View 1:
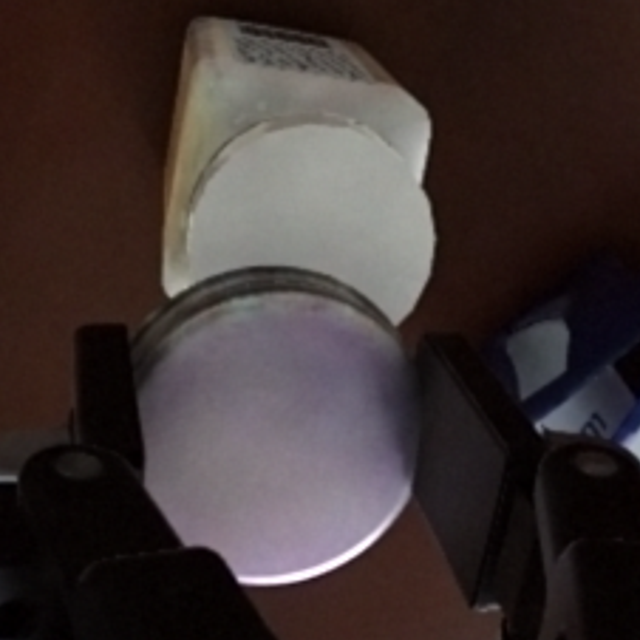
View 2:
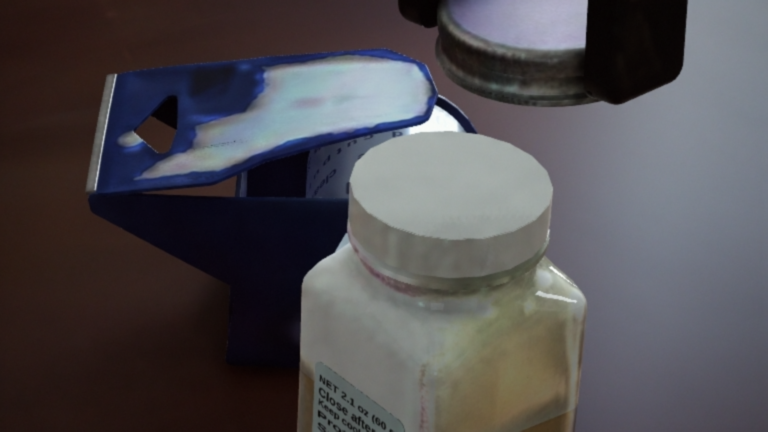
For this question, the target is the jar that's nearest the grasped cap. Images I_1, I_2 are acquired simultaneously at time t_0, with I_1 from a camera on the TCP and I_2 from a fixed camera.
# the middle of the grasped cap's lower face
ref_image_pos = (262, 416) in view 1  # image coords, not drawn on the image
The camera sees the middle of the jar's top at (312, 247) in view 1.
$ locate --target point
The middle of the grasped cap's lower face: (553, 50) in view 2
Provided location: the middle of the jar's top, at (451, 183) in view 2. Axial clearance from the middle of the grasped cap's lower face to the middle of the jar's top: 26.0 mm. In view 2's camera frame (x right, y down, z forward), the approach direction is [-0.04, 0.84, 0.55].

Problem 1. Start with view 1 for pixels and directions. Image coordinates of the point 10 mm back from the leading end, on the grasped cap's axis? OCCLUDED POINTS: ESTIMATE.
(274, 445)
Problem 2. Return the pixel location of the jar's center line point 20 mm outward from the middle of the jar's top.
(328, 289)
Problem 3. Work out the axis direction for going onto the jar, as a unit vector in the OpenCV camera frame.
[0.10, -0.27, 0.96]
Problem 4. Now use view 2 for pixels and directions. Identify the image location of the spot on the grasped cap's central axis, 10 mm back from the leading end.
(552, 3)
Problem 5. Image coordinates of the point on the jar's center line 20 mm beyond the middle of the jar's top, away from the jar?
(457, 93)
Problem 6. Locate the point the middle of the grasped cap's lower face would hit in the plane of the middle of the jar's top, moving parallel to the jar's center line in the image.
(543, 168)
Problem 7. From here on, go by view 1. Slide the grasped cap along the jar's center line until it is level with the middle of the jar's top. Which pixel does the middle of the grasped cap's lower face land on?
(250, 348)
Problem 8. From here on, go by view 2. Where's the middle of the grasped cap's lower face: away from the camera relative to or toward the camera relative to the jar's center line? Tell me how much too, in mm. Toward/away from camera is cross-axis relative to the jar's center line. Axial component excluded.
away, 8.0 mm
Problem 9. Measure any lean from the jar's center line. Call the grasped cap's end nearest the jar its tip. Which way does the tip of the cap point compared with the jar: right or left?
Right
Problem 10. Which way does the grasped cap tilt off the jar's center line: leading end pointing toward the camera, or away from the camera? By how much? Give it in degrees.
toward, 1°
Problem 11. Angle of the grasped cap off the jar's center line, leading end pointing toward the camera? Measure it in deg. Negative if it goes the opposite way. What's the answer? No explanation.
1
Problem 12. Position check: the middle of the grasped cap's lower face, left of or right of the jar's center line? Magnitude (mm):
right, 17.4 mm
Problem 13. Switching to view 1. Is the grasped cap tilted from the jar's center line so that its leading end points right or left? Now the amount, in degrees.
left, 6°
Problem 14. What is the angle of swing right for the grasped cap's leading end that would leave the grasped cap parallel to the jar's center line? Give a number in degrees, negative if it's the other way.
6
